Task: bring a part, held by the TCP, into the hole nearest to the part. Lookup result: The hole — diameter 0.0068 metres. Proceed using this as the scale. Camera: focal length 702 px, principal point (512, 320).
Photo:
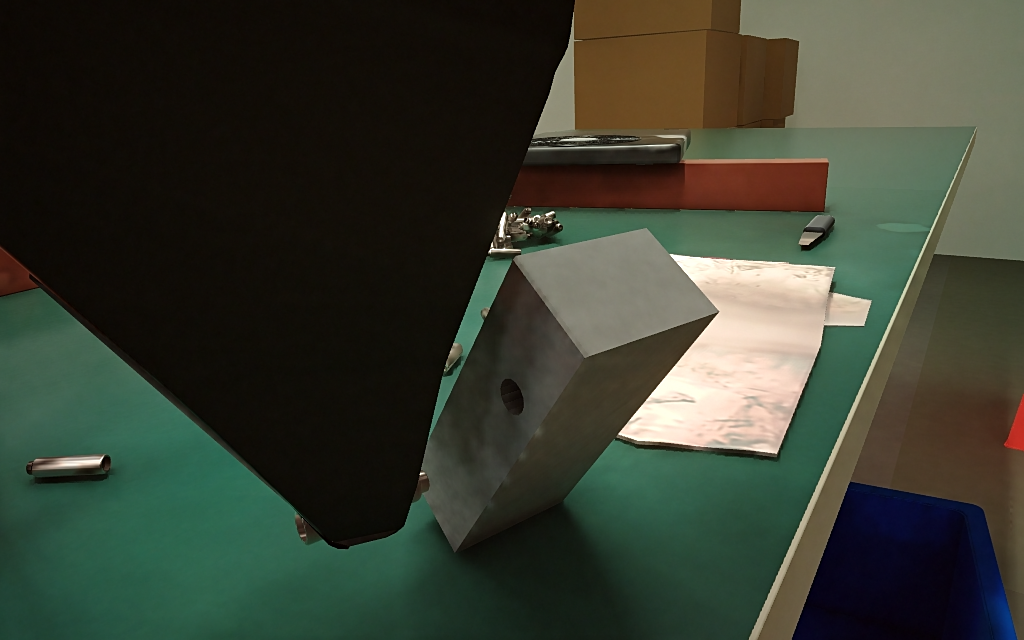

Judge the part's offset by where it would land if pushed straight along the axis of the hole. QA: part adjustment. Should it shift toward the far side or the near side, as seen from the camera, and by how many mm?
Near side, 4.5 mm
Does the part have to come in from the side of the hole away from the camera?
Yes
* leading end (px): (425, 479)
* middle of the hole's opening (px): (511, 397)
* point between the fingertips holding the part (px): (307, 523)
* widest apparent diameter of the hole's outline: 38 px
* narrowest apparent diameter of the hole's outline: 20 px
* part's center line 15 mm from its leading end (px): (339, 513)
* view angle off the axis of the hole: 57 deg
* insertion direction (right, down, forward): [0.79, -0.22, 0.57]
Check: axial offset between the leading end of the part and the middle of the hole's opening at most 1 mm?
no
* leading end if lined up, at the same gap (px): (419, 429)
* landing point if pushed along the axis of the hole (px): (514, 443)
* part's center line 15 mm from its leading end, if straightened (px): (340, 514)
